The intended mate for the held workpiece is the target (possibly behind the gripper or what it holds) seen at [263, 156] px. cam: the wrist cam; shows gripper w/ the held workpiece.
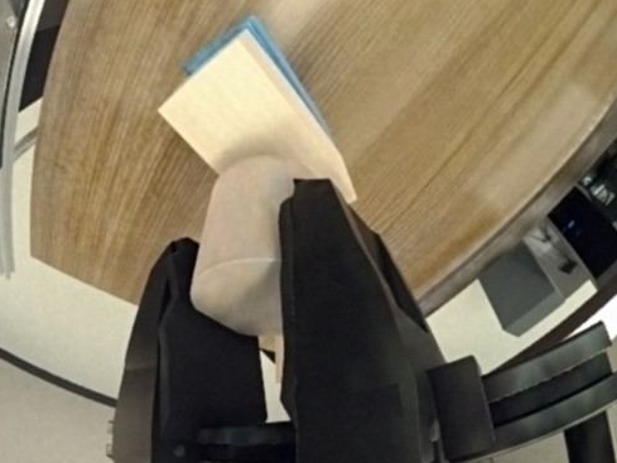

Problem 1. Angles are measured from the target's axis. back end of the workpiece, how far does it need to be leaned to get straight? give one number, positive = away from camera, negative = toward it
-5°
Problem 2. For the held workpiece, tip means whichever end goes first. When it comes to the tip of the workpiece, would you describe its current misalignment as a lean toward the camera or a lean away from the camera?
Toward
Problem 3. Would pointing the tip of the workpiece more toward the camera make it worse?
Yes
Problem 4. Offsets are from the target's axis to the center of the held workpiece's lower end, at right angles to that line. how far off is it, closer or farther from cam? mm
farther, 5.0 mm
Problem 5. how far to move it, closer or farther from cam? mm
closer, 5.0 mm
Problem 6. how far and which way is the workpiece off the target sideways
1.9 mm right
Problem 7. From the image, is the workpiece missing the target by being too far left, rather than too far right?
No
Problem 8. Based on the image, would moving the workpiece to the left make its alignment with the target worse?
No
